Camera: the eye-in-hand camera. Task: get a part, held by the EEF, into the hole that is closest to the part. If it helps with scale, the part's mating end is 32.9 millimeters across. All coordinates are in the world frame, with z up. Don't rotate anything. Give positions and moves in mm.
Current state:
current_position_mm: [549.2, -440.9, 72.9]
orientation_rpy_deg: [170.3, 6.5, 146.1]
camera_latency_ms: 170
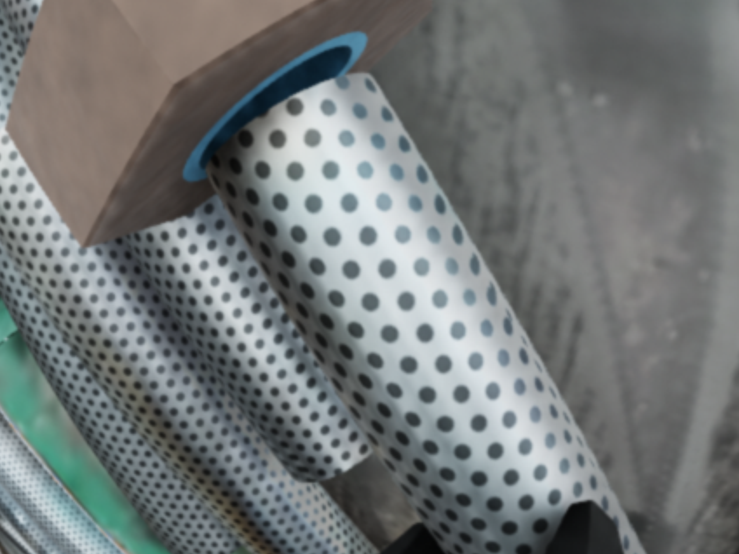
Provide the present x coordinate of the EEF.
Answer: 549.2
